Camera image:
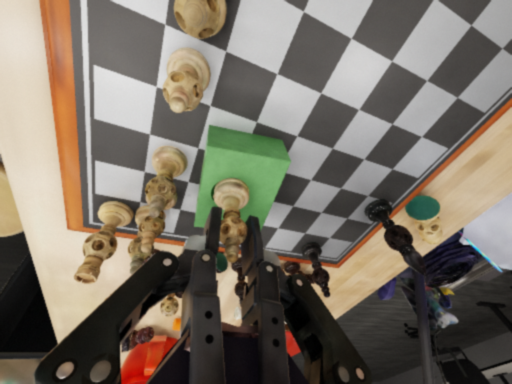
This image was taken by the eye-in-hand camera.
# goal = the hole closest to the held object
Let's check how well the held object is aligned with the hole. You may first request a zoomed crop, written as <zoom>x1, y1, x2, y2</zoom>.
<zoom>180, 150, 330, 300</zoom>
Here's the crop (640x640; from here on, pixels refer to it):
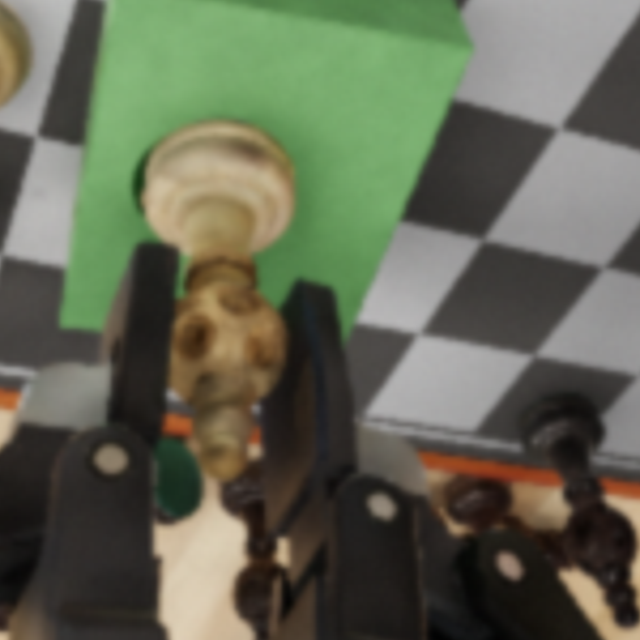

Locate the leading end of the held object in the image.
(220, 174)

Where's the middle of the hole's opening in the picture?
(213, 187)

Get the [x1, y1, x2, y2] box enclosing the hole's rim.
[131, 123, 293, 245]

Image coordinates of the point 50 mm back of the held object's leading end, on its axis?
(226, 378)

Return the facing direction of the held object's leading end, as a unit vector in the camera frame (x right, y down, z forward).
[-0.10, -0.64, 0.76]

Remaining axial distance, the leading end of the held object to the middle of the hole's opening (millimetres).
0 mm

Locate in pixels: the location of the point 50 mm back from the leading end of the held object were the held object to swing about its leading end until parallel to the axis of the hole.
(232, 379)

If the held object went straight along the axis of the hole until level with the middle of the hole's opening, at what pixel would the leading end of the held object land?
(220, 173)

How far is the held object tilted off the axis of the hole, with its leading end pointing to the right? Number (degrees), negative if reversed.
1.2

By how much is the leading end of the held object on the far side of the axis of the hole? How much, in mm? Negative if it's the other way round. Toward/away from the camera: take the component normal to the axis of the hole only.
-4
